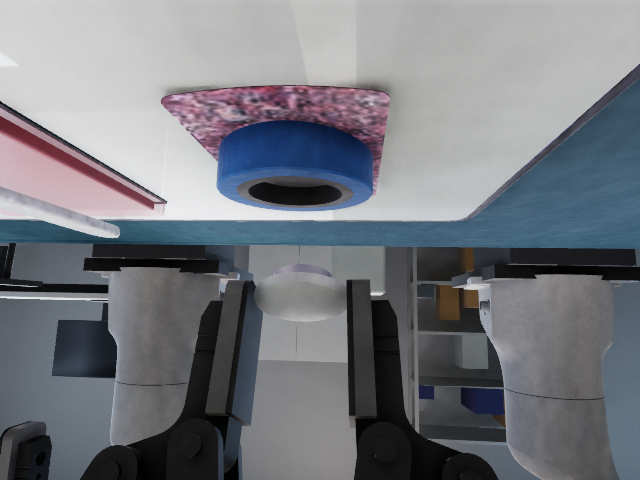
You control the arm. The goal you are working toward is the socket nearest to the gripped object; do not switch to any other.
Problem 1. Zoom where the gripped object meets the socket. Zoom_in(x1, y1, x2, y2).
zoom_in(190, 140, 400, 350)
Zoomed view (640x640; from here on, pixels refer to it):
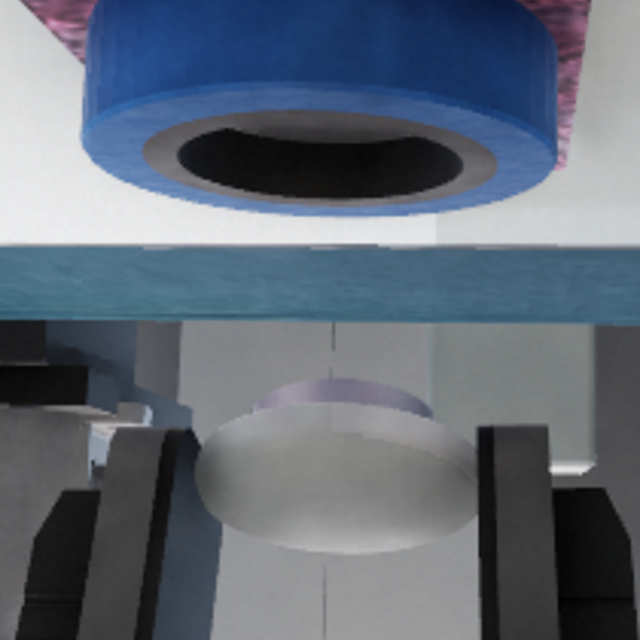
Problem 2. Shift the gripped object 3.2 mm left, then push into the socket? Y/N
No. Tilt the gripped object's rear end 23° away from the camera, pivoting on its leading end. Then make that move, and guide it straight in.
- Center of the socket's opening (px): (321, 165)
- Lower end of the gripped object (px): (343, 424)
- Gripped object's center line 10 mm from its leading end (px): (339, 514)
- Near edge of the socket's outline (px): (320, 122)
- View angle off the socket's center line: 75°
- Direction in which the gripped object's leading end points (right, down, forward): [0.02, -0.84, 0.54]
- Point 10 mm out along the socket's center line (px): (318, 257)
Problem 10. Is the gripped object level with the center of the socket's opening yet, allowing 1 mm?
No
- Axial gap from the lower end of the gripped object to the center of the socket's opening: 27.5 mm
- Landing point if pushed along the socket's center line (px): (351, 165)
